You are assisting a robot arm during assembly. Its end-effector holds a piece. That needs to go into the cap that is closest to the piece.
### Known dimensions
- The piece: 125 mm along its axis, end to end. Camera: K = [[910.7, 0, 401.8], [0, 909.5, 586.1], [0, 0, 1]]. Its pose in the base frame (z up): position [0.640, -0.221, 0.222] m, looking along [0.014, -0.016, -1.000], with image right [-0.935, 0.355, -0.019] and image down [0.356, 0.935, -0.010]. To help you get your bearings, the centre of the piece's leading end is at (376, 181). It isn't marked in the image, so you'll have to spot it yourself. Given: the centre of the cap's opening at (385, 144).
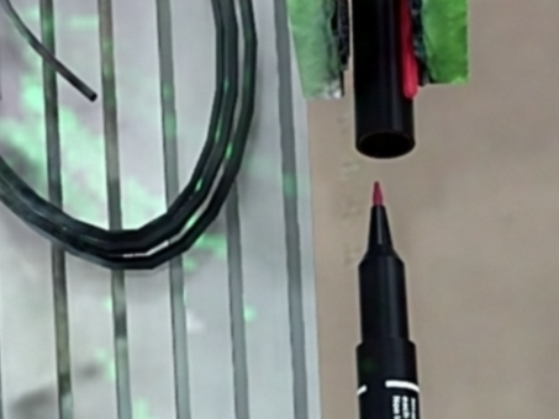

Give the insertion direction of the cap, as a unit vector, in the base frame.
[-0.32, -0.95, 0.01]
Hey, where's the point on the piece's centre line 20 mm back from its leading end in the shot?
(382, 288)
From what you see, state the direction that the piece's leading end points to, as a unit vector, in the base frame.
[-0.30, -0.95, -0.08]
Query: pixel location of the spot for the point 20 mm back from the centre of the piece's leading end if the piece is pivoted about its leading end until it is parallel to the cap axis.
(380, 292)
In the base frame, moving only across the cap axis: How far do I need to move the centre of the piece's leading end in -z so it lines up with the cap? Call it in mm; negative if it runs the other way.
-2
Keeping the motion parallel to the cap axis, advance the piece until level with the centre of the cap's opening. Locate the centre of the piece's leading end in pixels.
(375, 150)
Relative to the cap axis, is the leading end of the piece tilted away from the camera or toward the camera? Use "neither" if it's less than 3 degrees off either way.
Away
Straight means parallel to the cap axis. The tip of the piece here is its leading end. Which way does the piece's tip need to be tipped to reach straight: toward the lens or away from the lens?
Toward the lens, by 5°.
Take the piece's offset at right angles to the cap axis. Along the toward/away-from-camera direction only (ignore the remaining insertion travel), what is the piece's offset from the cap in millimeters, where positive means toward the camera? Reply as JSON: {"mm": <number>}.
{"mm": -2}
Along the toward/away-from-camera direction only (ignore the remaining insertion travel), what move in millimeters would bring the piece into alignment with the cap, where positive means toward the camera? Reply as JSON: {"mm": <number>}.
{"mm": 2}
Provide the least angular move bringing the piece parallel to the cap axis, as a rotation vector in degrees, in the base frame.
[-5, 2, -1]
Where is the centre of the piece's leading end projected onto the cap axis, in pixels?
(386, 176)
